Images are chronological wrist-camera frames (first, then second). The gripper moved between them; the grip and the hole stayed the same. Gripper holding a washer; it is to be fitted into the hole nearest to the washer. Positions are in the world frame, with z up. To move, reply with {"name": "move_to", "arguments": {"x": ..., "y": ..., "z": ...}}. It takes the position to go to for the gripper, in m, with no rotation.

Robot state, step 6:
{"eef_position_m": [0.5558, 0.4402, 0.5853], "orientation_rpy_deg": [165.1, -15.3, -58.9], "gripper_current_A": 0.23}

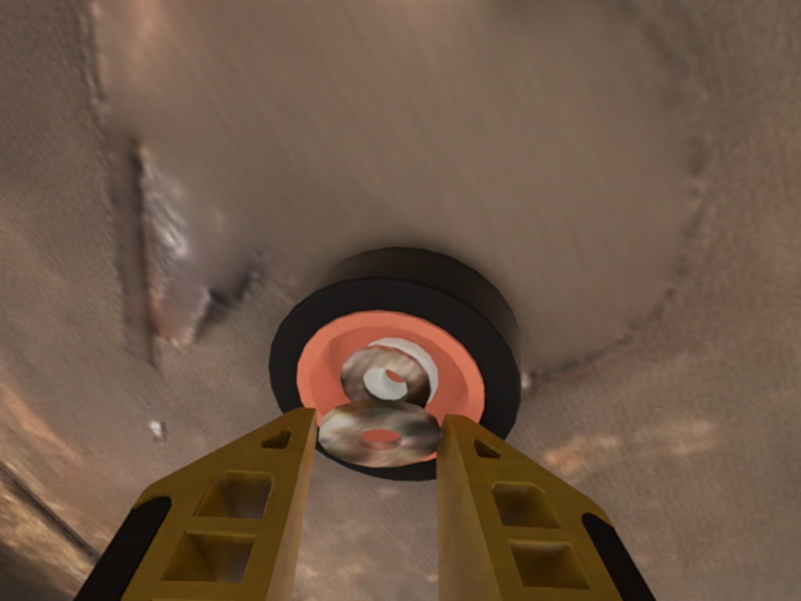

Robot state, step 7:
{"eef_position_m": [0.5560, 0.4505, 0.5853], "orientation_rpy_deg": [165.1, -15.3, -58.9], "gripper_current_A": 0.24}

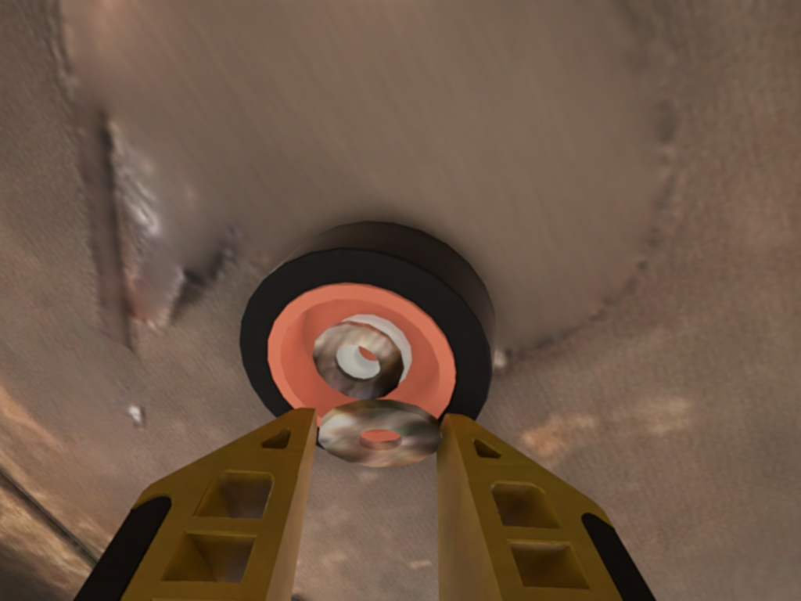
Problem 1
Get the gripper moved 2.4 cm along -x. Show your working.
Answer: Now at [0.5560, 0.4505, 0.5853]
Move by [-0.0240, 0.0000, 0.0000]
x: 0.5560 - 0.0240 = 0.5320
y: 0.4505 + 0.0000 = 0.4505
z: 0.5853 + 0.0000 = 0.5853
Answer: {"name": "move_to", "arguments": {"x": 0.5320, "y": 0.4505, "z": 0.5853}}
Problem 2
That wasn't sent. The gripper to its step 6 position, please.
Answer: {"name": "move_to", "arguments": {"x": 0.5558, "y": 0.4402, "z": 0.5853}}
